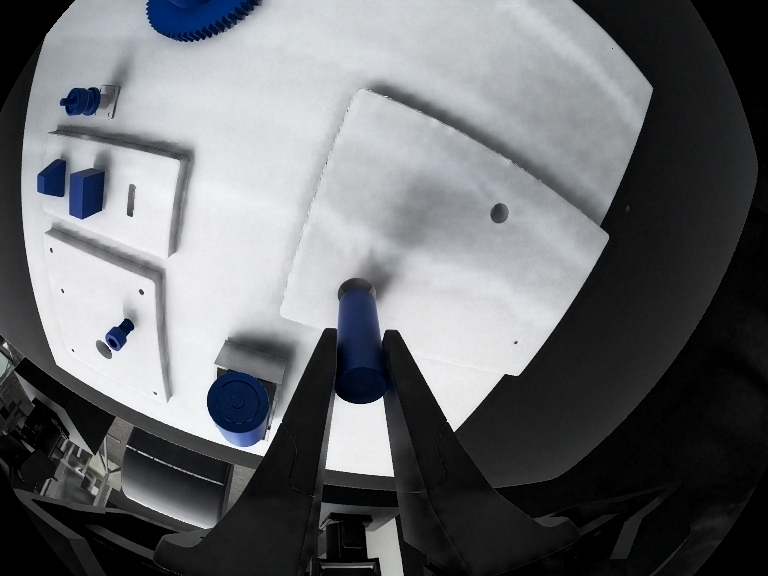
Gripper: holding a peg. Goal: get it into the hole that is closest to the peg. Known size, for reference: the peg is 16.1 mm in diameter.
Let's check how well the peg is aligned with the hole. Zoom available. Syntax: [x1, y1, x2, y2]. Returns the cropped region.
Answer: [290, 250, 470, 430]
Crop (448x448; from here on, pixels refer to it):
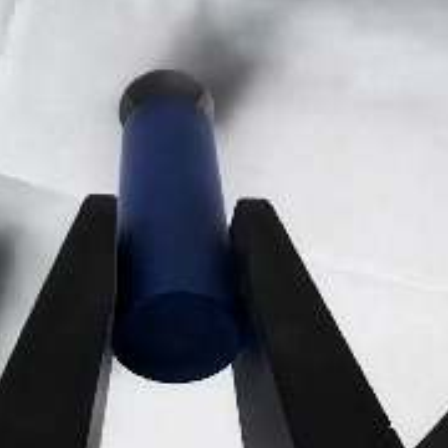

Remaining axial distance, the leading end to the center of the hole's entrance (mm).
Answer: 5.1 mm

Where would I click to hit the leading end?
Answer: [168, 136]

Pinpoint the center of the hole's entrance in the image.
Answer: [166, 112]

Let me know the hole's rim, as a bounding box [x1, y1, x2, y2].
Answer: [119, 70, 213, 151]

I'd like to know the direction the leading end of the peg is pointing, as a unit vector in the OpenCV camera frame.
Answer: [-0.10, -0.45, 0.89]

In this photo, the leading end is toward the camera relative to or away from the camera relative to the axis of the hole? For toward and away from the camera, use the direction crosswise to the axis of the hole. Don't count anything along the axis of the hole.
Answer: Away

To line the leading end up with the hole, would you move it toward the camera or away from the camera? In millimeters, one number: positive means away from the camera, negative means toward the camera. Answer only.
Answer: -2.1

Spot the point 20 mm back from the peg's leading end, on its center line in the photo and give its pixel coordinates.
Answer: [170, 203]

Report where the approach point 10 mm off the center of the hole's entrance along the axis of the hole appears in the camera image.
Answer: [167, 141]

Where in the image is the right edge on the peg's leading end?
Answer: [214, 135]

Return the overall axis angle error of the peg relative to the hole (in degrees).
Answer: 1
